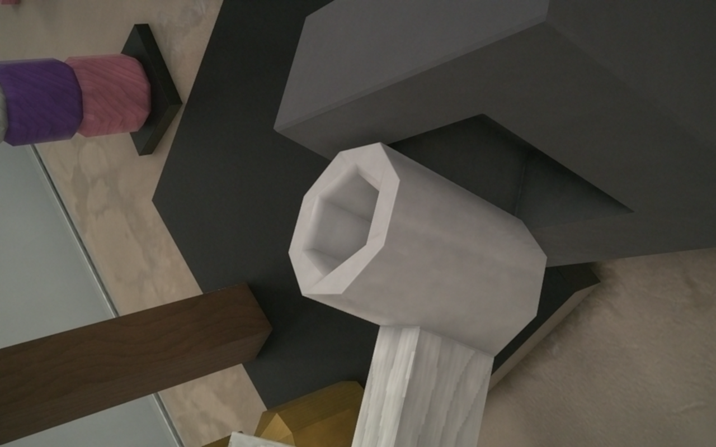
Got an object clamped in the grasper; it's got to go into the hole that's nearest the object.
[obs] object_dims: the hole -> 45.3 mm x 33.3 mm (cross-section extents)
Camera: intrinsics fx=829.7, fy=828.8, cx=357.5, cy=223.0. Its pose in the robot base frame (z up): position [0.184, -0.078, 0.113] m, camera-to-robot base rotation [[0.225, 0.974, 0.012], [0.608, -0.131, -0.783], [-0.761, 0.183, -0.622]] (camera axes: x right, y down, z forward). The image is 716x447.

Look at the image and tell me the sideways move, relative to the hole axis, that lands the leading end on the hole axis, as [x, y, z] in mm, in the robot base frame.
[4.5, 10.0, -7.0]
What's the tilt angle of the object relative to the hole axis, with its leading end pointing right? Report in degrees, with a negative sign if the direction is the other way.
+1
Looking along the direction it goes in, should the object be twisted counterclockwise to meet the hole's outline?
Yes.
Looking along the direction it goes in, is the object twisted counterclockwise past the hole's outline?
No.
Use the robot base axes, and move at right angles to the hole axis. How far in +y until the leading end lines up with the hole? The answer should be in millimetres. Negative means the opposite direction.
+10.0
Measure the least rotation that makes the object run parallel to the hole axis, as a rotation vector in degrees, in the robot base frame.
[-2, -2, 3]
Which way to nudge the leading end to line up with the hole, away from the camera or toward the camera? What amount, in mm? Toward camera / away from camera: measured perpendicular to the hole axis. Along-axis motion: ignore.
toward, 2.0 mm
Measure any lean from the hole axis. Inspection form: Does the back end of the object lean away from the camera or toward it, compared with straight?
The back end leans 3° away from the camera.
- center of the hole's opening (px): (499, 181)
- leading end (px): (434, 187)
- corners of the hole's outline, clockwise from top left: (366, 151), (482, 113), (635, 212), (512, 232)
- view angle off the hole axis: 66°
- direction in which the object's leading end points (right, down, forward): [0.24, -0.93, 0.27]
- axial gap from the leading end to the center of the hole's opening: 3.2 mm
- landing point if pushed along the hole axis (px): (437, 173)
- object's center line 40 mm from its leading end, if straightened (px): (394, 375)
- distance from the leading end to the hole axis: 13.0 mm
